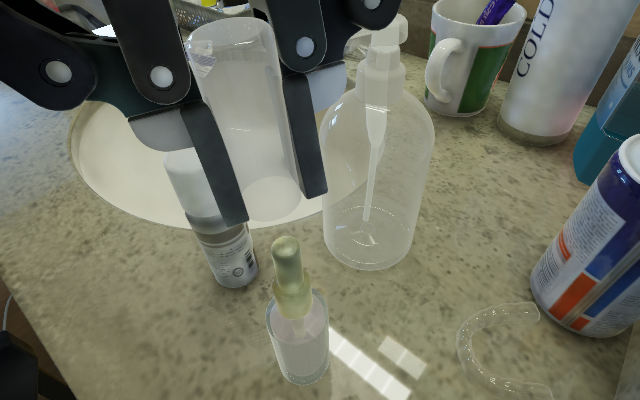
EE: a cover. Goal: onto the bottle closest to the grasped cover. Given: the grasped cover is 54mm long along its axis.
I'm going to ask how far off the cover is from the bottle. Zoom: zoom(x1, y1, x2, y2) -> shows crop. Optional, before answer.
zoom(160, 20, 410, 270)
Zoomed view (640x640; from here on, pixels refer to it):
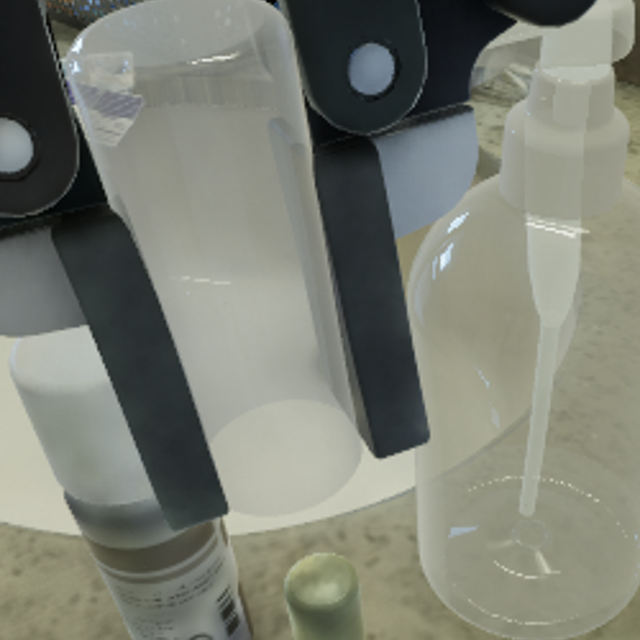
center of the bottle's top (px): (320, 580)
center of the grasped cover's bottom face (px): (282, 454)
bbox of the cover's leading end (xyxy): [202, 400, 363, 516]
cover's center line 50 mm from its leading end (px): (183, 73)
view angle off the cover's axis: 46°
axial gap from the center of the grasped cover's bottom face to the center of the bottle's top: 31.7 mm
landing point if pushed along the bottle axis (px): (311, 596)

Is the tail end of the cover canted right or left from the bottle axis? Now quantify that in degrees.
left, 2°

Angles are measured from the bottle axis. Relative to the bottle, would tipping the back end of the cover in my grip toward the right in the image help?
Yes

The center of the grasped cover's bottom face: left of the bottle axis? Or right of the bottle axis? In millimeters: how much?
left, 1.9 mm

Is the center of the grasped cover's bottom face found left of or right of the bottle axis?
left

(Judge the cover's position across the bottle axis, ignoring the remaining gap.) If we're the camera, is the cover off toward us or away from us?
toward us

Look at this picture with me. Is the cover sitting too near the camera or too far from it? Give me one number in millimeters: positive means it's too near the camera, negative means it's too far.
+2.9 mm
